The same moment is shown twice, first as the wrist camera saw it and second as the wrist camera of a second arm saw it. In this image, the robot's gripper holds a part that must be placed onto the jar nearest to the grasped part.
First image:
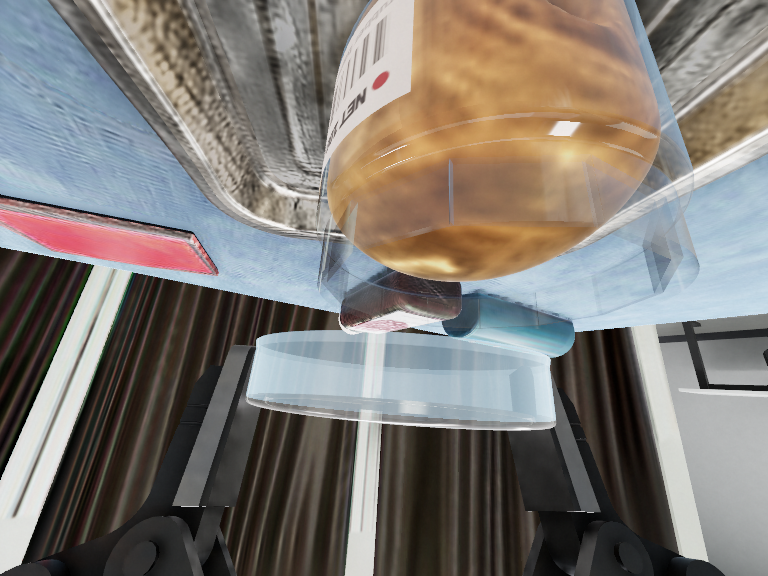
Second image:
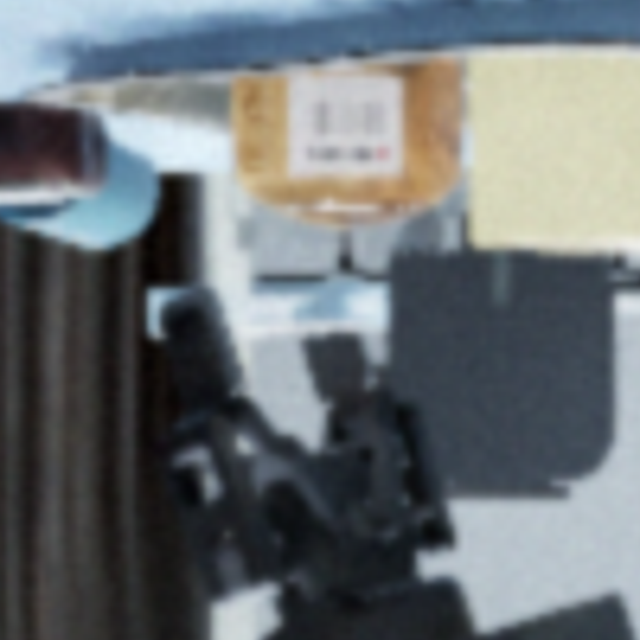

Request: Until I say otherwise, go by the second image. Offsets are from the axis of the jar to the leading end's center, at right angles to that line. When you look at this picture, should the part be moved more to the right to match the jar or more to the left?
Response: right
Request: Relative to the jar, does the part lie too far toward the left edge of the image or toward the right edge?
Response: It lies too far toward the left edge.
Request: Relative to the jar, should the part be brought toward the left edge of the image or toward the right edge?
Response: It should be brought toward the right edge.
